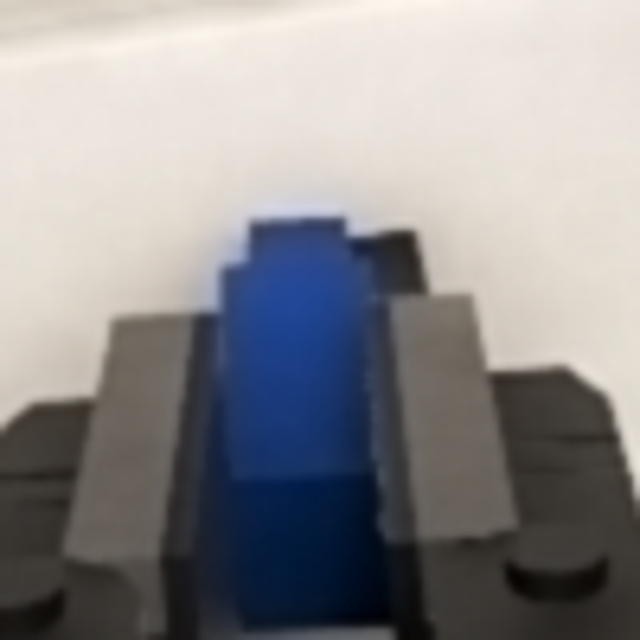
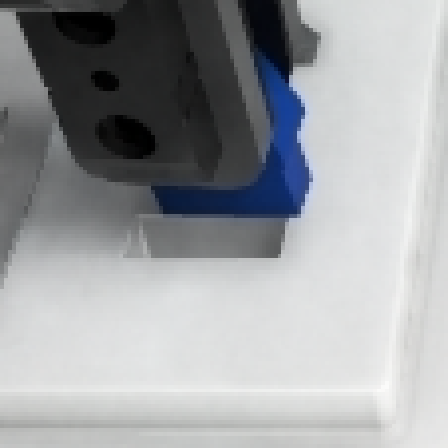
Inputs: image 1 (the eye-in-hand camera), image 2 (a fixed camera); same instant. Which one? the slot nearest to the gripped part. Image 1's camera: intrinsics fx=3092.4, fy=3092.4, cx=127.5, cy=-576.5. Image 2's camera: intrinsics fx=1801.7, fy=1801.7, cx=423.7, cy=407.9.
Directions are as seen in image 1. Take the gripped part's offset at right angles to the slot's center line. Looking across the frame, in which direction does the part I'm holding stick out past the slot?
To the left.

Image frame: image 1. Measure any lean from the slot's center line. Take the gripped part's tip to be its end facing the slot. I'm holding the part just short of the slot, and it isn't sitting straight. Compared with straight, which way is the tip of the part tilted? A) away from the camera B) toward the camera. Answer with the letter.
B

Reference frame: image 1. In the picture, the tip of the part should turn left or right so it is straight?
right

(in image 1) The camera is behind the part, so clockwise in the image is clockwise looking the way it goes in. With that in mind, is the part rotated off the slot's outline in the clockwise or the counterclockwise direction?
It's rotated off in the clockwise direction.

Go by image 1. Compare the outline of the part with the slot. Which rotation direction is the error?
Clockwise

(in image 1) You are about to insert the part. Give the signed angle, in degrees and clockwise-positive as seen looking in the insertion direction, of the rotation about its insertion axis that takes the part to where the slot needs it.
-7°

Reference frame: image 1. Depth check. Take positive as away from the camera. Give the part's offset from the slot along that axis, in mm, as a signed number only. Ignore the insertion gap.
-2
